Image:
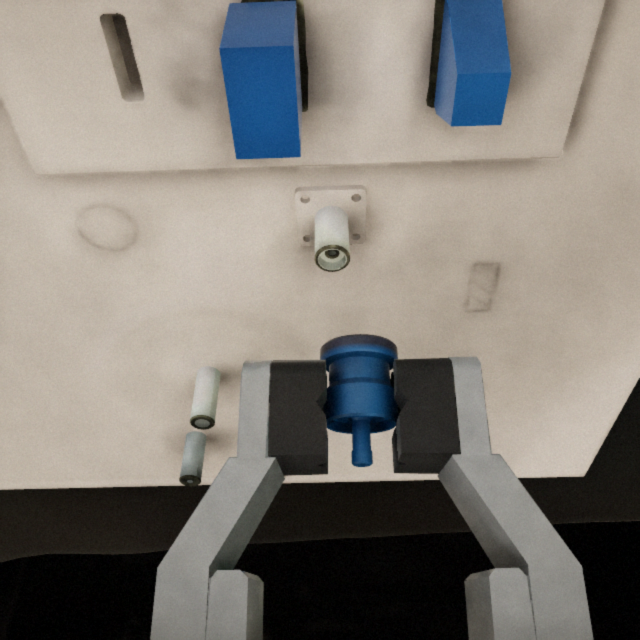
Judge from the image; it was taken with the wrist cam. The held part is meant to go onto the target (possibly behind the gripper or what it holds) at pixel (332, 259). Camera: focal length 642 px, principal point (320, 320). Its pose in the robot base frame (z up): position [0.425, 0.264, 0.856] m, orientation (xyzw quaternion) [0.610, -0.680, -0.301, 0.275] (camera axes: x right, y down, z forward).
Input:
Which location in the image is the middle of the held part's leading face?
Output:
(358, 348)
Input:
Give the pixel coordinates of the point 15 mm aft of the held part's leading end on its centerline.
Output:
(360, 425)
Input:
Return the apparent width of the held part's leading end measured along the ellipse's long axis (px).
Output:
77 px
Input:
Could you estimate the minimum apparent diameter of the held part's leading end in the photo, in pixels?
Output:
28 px
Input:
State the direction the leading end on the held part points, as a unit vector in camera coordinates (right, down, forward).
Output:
[0.00, -0.91, 0.41]
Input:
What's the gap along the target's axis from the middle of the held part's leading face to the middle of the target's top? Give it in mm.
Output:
34.0 mm
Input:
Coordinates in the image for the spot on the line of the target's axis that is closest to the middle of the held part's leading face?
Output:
(335, 376)
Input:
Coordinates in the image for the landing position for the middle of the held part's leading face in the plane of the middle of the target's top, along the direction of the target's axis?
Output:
(351, 230)
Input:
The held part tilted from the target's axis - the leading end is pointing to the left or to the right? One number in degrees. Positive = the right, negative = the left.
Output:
+1
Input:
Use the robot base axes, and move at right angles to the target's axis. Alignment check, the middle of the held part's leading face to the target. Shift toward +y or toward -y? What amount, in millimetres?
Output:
+y, 5.0 mm
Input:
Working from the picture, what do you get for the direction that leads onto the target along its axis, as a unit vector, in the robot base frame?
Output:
[0.00, 0.00, -1.00]
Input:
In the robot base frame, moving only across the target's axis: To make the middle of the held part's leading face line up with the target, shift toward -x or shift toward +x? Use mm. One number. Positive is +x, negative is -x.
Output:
-8.3
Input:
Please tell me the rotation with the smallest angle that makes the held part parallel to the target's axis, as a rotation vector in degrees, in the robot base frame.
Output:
[2, 18, 0]
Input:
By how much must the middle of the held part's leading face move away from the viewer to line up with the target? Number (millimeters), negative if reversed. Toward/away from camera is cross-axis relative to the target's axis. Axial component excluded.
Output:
+8.5
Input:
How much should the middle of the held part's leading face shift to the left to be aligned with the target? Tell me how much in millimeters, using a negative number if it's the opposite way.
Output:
+4.7
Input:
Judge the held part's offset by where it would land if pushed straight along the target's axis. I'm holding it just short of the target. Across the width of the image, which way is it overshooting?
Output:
To the right.
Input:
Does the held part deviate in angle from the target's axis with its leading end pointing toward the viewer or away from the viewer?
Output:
Toward
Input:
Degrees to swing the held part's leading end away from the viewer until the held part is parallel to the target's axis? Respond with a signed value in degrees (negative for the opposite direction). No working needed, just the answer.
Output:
+18
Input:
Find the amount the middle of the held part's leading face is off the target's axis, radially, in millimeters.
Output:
9.7 mm
